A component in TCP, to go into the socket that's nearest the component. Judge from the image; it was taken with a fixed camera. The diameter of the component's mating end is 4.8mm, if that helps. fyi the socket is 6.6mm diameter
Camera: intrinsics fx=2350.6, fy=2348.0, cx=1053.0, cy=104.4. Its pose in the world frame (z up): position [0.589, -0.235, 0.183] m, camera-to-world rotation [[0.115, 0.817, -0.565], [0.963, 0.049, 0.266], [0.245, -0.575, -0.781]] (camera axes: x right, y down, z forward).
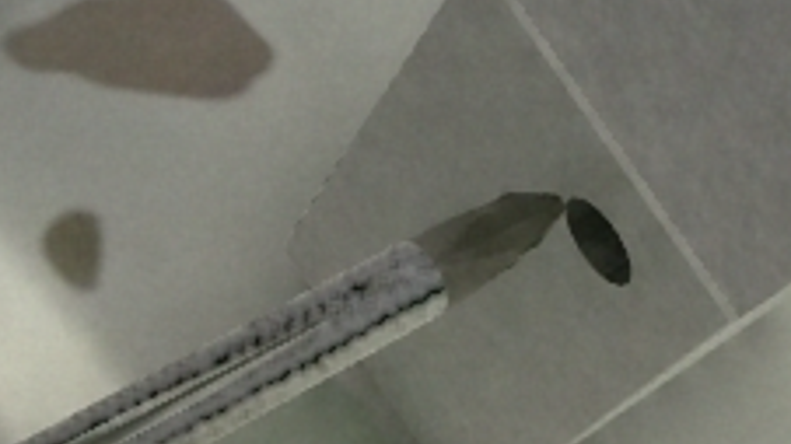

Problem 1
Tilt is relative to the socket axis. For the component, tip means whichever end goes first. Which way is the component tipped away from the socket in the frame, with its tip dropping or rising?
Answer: dropping
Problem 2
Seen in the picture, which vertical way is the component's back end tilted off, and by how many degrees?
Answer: Up, 3°
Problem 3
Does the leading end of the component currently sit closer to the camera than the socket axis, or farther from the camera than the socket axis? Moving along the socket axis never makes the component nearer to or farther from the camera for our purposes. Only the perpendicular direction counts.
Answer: Closer
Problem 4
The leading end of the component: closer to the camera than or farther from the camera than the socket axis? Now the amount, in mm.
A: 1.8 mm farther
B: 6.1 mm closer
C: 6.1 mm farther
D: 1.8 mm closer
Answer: B
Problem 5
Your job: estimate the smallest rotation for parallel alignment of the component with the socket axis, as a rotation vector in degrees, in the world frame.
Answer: [7, 5, -1]
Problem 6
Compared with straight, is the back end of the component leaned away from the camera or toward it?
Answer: Toward the camera
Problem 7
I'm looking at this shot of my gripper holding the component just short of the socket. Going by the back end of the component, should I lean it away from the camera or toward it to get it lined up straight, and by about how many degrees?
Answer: Away from the camera, 8°
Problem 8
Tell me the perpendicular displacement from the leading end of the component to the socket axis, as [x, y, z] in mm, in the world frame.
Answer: [0.4, 0.3, -7.0]
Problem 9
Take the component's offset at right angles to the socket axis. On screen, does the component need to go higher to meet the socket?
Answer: No
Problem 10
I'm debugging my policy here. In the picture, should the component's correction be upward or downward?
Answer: Downward
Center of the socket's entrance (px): (598, 242)
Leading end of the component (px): (559, 202)
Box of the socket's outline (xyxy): [565, 197, 631, 286]
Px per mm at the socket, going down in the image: 15.8
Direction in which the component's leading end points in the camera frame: [0.62, -0.39, 0.68]
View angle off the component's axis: 59°
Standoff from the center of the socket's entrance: 3.3 mm
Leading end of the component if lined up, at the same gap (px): (556, 268)
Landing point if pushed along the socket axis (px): (603, 175)
